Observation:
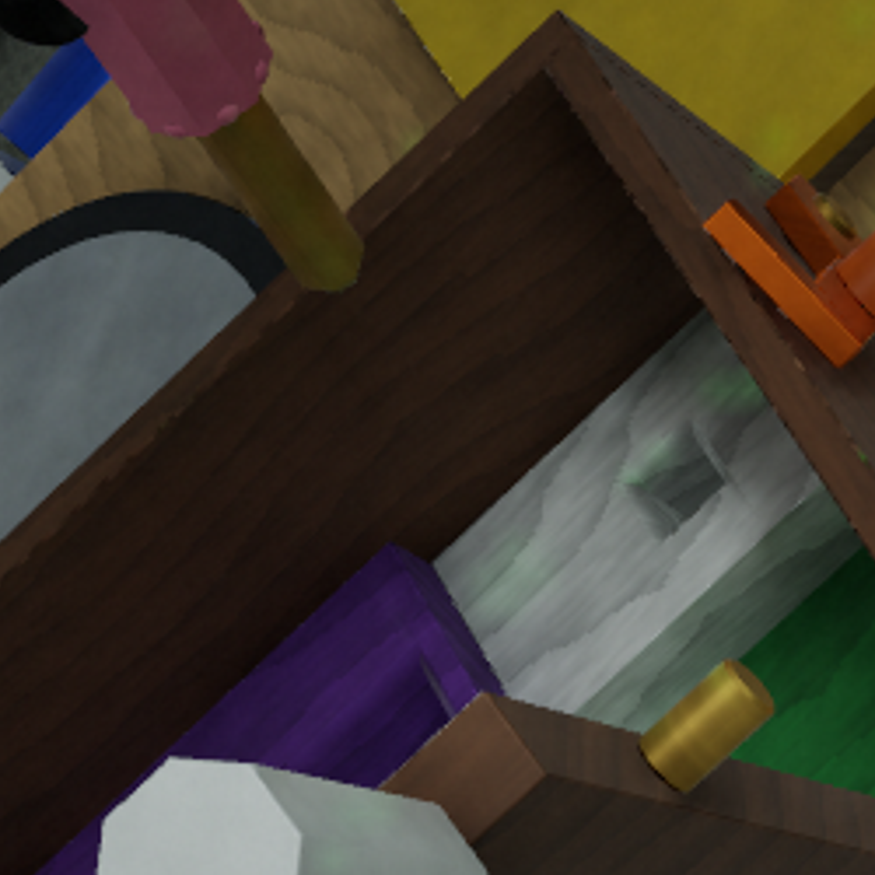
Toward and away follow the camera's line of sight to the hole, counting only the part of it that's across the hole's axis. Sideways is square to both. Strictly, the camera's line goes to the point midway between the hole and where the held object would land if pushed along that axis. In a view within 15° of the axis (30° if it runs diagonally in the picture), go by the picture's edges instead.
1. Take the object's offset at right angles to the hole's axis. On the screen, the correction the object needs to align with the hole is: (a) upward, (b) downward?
(a) upward
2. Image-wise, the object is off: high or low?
Low
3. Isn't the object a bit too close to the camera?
Yes
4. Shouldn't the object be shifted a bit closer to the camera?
No
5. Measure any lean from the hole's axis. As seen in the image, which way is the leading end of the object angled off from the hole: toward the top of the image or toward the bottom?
bottom
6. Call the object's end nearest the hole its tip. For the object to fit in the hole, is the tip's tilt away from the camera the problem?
Yes
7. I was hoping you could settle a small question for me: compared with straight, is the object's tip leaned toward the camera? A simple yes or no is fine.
No
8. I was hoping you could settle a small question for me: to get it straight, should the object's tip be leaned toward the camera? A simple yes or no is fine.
Yes
